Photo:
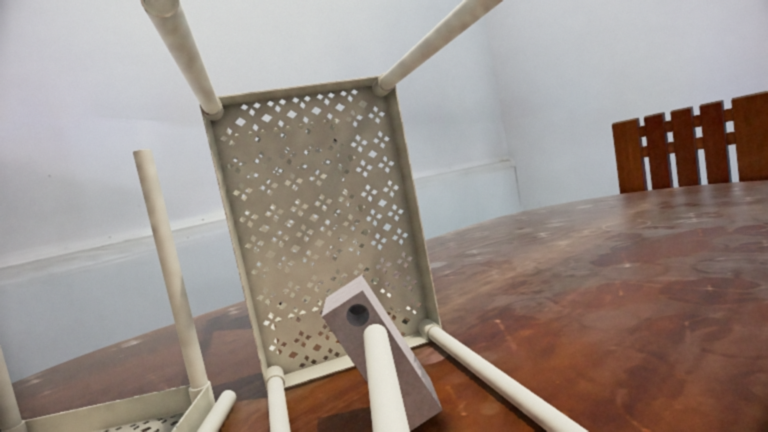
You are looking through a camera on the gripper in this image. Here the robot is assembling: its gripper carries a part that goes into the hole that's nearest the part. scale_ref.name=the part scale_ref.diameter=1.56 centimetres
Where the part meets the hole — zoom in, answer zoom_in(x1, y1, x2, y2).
zoom_in(320, 280, 430, 390)
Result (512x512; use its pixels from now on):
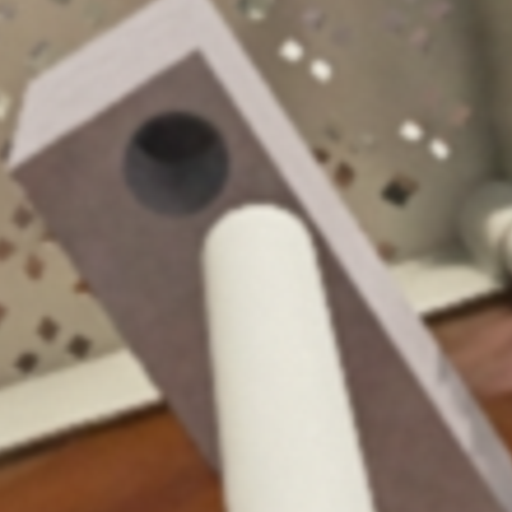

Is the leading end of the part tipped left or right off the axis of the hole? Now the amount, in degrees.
1° left

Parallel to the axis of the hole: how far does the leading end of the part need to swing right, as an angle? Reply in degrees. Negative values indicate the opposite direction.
1

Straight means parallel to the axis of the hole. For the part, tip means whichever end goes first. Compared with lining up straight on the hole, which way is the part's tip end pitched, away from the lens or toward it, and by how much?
Toward the lens, 5°

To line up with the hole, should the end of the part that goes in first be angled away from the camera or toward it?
away

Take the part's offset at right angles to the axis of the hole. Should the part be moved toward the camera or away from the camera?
toward the camera

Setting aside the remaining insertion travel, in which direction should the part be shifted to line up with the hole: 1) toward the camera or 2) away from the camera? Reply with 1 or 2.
1
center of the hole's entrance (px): [176, 164]
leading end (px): [257, 257]
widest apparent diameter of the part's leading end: 112 px
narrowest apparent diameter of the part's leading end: 104 px
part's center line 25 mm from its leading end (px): [271, 342]
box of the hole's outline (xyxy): [123, 112, 229, 216]
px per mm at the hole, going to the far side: 6.2
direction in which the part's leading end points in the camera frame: [-0.09, -0.16, 0.98]
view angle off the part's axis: 25°
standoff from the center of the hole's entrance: 34.7 mm
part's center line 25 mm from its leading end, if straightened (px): [267, 326]
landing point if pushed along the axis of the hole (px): [247, 179]
